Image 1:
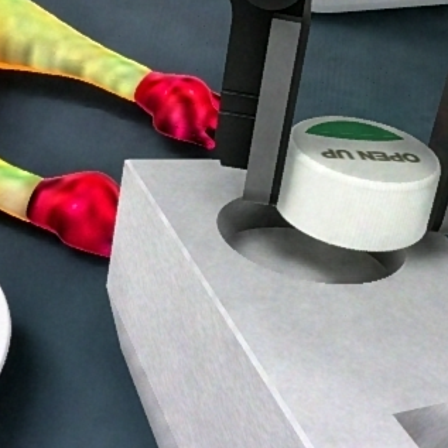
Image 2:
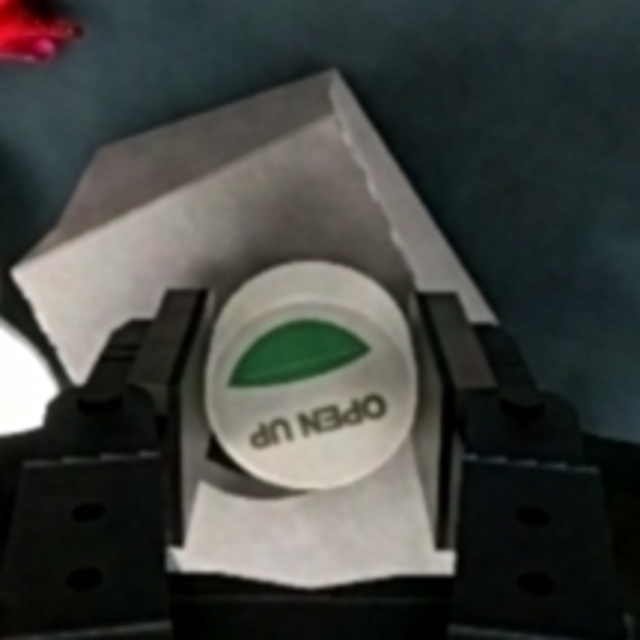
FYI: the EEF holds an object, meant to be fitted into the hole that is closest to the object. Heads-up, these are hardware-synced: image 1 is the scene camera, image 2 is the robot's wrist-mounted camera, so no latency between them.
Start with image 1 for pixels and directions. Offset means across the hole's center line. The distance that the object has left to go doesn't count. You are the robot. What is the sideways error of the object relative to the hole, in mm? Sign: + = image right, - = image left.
+6 mm

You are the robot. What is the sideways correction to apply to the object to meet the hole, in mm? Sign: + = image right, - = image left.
-6 mm

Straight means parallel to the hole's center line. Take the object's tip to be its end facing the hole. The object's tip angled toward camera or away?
away

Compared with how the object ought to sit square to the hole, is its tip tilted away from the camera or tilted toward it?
Away from the camera

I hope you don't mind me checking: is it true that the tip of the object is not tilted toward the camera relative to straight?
Yes

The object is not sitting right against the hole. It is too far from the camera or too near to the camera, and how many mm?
Too far from the camera, by 8 mm.

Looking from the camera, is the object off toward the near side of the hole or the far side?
Far side

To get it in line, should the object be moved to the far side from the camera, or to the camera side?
To the camera side, 8 mm.
